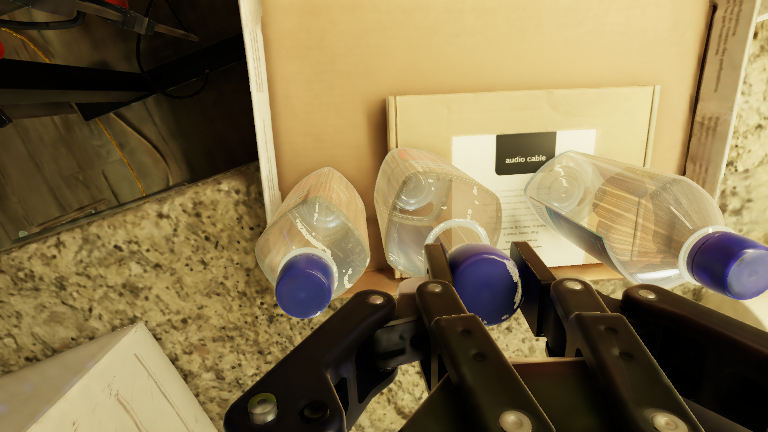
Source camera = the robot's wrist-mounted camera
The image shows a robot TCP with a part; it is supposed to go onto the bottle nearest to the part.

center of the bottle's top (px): (467, 266)
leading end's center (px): (474, 276)
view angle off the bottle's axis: 28.6°
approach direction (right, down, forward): [-0.08, -0.28, 0.96]
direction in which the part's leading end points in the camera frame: [0.01, -0.09, 1.00]
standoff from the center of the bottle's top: 10.9 mm
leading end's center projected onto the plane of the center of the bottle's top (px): (467, 266)
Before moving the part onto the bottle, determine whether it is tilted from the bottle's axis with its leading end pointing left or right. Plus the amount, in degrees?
right, 5.0°
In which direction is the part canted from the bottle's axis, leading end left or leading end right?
right
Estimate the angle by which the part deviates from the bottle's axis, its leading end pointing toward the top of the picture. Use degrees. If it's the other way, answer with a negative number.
-11.5
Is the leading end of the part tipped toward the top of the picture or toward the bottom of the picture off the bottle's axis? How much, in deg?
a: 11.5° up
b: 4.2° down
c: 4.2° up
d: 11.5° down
d
